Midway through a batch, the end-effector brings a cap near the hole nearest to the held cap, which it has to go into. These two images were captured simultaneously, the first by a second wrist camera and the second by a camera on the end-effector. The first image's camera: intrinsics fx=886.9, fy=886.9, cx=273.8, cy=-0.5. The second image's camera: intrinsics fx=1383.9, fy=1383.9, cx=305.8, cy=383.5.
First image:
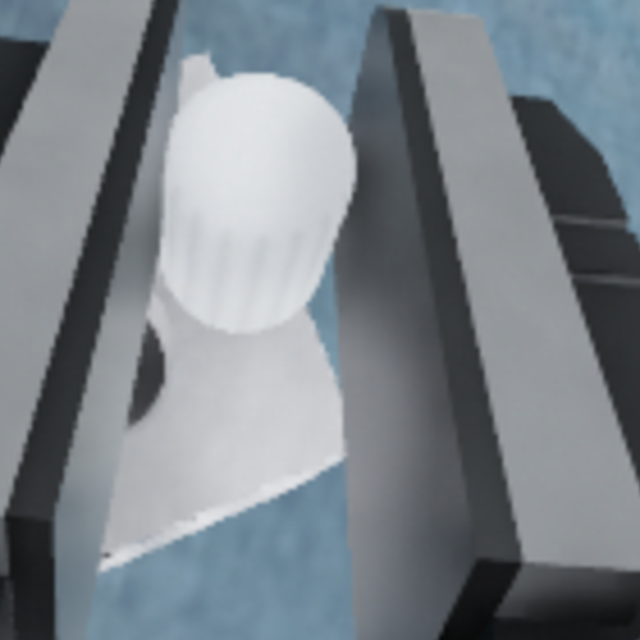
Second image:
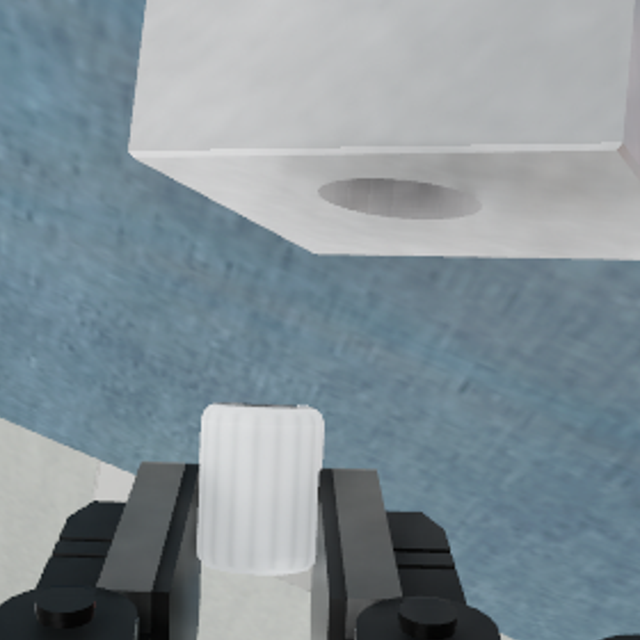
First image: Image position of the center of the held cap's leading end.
[240, 258]

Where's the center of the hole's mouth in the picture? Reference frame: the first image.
[83, 348]

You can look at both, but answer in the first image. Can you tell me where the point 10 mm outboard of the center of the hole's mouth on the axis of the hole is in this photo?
[82, 323]

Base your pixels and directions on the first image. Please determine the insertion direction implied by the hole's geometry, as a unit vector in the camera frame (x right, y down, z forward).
[-0.17, 0.56, 0.81]

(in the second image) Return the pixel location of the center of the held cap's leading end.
[263, 405]

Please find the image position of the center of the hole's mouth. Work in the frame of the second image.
[399, 200]

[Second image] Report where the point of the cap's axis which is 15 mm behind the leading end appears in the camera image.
[257, 538]

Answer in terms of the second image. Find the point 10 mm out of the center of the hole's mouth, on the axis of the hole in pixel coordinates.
[390, 287]

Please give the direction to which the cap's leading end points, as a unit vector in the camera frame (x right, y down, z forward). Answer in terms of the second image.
[0.04, -1.00, -0.01]

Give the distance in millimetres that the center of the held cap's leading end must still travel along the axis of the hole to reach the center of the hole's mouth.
24.3 mm

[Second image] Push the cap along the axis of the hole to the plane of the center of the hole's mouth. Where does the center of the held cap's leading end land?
[286, 194]

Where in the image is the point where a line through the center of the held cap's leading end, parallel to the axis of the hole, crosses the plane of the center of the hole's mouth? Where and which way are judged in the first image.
[208, 331]

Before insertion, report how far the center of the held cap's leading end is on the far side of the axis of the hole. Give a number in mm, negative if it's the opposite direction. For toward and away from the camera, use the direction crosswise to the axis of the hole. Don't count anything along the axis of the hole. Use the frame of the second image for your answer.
2.9

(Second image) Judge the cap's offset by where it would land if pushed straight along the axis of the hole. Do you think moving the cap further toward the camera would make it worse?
No

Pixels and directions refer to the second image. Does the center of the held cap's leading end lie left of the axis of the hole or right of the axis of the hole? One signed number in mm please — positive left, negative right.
12.8

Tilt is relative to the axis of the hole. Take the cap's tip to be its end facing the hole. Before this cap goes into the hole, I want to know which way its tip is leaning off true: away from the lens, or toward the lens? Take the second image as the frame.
Toward the lens

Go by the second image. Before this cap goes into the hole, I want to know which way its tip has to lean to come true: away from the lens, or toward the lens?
Away from the lens

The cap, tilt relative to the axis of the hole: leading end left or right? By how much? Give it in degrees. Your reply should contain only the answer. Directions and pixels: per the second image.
Left, 3.5 deg

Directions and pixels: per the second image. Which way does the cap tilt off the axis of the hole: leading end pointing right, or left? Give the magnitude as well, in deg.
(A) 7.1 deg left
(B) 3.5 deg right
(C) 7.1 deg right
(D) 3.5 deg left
D
